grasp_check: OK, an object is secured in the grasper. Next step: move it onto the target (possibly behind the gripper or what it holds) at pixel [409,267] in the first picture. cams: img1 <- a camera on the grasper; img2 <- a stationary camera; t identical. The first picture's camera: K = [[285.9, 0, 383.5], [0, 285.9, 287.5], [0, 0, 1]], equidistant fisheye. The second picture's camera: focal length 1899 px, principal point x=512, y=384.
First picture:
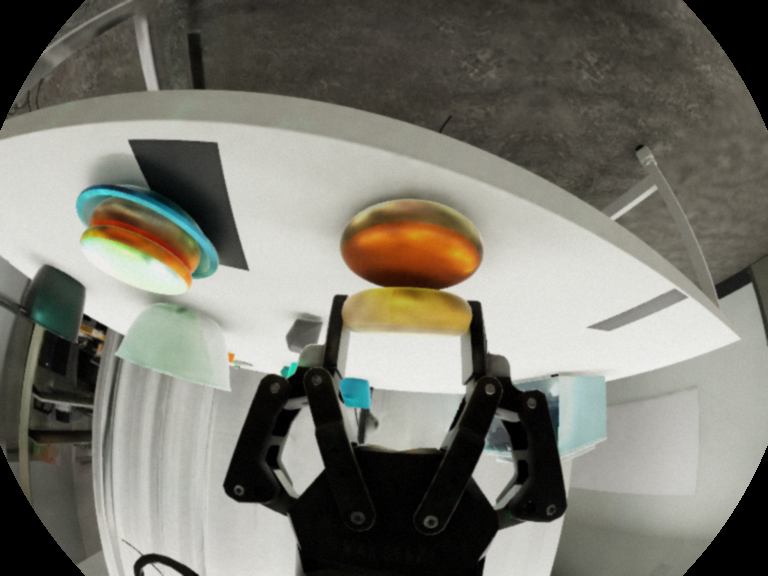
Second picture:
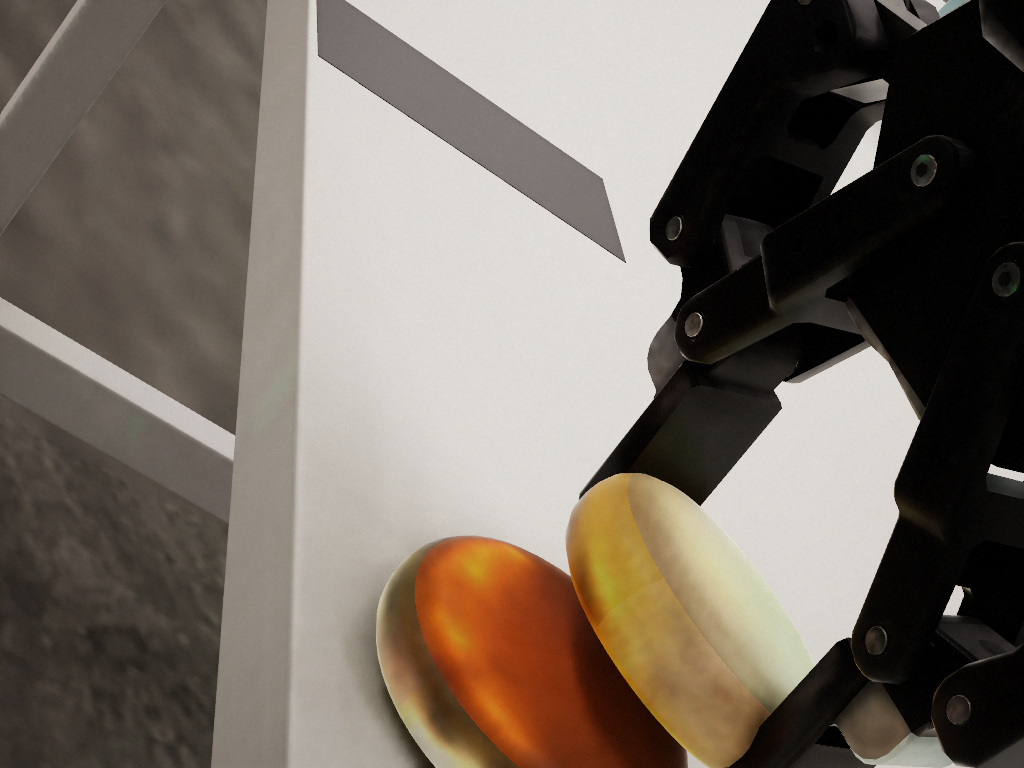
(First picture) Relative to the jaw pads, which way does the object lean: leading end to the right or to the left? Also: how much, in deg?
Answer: 0°

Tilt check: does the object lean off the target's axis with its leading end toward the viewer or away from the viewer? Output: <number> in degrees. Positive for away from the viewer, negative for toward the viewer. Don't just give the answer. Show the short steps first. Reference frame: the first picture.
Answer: Leading end at x=409, y=297
10 mm back along its center line: x=408, y=317
If it were straight, that would be at x=408, y=316
The difference has a component of 1.4 px away from the viewer
At about 0.67 px/mm, that's 1.4 / 0.67 = 2.1 mm
Its tail end leans asin(2.1 / 10) = 12° that way, so its leading end points toward the viewer
=> -12

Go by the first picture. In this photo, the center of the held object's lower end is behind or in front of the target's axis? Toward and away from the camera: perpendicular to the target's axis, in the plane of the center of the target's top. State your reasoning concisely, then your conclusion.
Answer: The first picture: leading end at x=409, y=297, target at x=409, y=267
The second picture: leading end at x=656, y=657, target at x=565, y=667
Let g be the gap along the axis, d the offset away from the first picture's camera, and s the offset to the right in the first picture
s ≈ 0.2 mm
In the first picture it looks 14.4 mm out along the axis: 0.88 g + 0.48 d = 14.4
In the second picture it looks 9.9 mm across the axis (down is positive): 0.59 d - 0.81 s = 9.9
Solving: g = 7.1 mm, d = 17.1 mm
=> behind

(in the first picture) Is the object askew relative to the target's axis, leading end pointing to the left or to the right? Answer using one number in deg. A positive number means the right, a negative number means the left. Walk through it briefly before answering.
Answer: Leading end at x=409, y=297
10 mm back along its center line: x=408, y=317
If it were straight, that would be at x=408, y=316
The difference has a component of 0.0 px to the left
At about 2.07 px/mm, that's 0.0 / 2.07 = 0.0 mm
Its tail end leans asin(0.0 / 10) = 0° that way
=> 0
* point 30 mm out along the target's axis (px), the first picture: x=407, y=332
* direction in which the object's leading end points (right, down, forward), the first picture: [0.06, -0.98, 0.21]
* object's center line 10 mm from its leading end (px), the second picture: x=701, y=624
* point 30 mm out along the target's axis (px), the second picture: x=680, y=556
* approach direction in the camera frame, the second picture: [-0.62, 0.67, 0.40]
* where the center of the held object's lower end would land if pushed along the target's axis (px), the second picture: x=630, y=681
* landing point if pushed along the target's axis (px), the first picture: x=409, y=284
